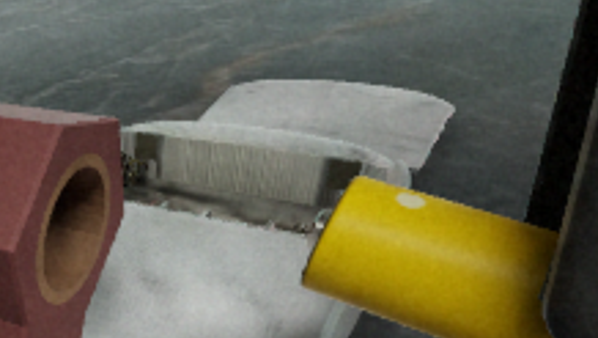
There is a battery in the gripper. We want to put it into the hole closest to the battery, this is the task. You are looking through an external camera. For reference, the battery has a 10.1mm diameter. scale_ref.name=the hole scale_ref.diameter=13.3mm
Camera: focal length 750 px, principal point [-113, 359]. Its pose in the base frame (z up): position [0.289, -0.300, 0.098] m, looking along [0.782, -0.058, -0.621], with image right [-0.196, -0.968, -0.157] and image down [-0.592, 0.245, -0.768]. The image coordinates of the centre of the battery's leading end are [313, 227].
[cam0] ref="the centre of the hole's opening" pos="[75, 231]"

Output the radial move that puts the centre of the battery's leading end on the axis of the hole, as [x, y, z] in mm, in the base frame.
[-1.4, 1.8, -4.2]
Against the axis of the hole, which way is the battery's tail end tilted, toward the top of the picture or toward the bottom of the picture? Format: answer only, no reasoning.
down
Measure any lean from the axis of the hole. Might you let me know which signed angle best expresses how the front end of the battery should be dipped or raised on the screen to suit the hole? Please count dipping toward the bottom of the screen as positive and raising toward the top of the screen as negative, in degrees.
+8°
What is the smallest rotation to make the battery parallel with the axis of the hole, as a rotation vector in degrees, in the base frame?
[-6, 7, 1]
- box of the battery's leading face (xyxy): [285, 170, 342, 281]
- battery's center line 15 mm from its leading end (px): [516, 294]
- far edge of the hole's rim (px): [100, 234]
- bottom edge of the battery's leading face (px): [286, 281]
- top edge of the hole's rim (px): [92, 166]
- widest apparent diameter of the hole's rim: 131 px
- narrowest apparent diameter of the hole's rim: 53 px
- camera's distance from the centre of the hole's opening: 8.2 cm
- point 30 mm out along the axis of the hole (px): [408, 306]
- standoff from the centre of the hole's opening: 21 mm
